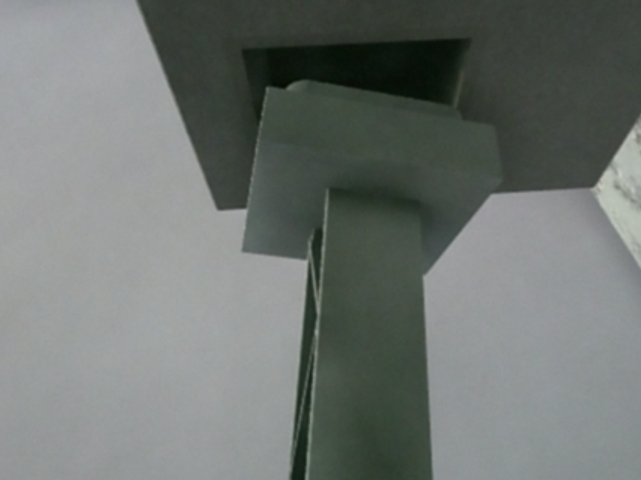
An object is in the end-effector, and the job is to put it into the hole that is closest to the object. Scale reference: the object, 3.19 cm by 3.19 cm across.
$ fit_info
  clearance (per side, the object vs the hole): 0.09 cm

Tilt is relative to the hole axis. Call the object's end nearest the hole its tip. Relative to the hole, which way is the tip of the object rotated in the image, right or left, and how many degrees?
Right, 6 degrees
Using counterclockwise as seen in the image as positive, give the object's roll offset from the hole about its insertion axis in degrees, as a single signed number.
-13
